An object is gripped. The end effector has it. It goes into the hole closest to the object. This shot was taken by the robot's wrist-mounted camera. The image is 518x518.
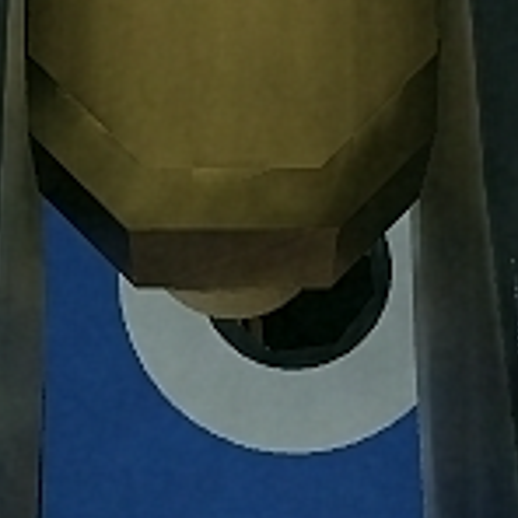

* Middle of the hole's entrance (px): (293, 269)
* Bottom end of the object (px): (233, 240)
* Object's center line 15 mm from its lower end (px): (232, 132)
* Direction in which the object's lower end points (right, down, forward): [0.00, 0.43, 0.90]
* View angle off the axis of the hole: 9°

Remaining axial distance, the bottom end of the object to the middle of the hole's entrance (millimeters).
Can't tell exactly when looking along the axis: roughly 25 to 40 mm. A look from the side would settle it.
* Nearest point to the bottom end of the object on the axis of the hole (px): (213, 174)
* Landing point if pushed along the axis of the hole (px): (308, 320)

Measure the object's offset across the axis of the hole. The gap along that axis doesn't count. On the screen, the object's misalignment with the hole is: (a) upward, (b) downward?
(b) downward

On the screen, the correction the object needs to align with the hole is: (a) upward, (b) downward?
(a) upward

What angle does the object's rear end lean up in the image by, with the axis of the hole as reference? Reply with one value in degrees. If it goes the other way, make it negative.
+8

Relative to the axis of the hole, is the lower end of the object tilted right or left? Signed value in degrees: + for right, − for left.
-7
